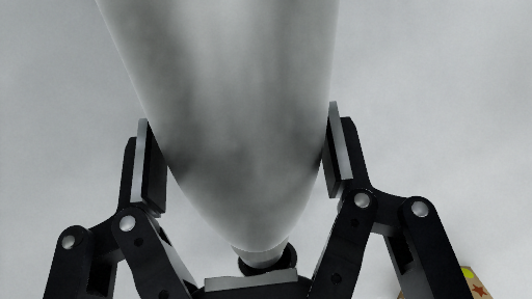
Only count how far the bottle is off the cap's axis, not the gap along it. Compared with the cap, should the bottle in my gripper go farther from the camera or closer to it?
It should go closer to the camera.
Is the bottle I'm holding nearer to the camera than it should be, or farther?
It's farther than it should be.
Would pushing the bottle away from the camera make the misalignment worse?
Yes
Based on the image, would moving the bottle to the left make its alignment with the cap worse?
Yes
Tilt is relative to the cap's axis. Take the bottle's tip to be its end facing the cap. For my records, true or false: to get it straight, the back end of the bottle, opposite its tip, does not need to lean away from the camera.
False
